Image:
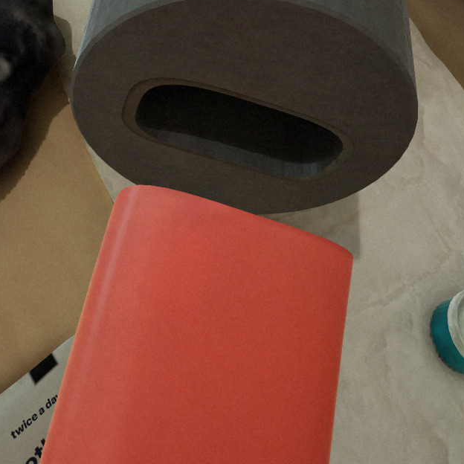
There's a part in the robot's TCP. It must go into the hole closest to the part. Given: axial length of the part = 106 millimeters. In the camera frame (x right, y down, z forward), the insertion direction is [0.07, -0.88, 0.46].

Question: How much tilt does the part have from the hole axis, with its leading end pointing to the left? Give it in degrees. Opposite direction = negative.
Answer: -6.0
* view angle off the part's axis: 63.1°
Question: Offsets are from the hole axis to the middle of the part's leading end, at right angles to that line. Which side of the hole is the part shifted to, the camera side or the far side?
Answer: The camera side, 6.4 mm.
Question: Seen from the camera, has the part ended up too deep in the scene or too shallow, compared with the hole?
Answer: Too shallow
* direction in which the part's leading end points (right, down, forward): [0.17, -0.87, 0.46]
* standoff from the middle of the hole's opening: 25.9 mm
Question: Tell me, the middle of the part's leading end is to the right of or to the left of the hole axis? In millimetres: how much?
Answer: 0.4 mm right
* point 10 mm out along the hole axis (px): (238, 175)
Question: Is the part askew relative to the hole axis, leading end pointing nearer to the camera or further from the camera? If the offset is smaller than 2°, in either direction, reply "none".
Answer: none
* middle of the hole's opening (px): (241, 134)
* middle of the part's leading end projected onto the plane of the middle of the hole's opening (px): (245, 114)
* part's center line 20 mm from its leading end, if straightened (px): (226, 348)
